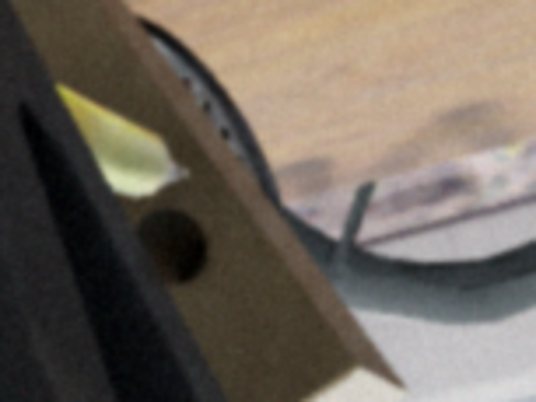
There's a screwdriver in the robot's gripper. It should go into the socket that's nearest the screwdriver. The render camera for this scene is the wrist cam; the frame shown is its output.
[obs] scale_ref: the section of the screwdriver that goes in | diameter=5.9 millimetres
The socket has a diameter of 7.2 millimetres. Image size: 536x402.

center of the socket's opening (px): (169, 246)
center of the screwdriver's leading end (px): (175, 177)
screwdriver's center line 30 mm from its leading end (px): (93, 146)
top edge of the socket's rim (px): (164, 208)
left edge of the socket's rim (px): (131, 249)
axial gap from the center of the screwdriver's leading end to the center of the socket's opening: 1.4 mm
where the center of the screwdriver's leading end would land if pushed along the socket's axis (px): (179, 179)
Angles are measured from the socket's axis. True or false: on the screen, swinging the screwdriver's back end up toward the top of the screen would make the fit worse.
False
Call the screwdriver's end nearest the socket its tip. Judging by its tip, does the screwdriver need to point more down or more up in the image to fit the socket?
down
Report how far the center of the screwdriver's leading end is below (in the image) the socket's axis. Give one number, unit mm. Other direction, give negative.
-6.1
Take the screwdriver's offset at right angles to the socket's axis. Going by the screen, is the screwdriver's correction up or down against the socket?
The correction is down on the screen.
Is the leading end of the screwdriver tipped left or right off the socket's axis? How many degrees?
left, 1°
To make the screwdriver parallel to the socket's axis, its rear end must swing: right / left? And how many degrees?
left, 1°
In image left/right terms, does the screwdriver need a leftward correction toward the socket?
Yes
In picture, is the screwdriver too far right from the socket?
Yes
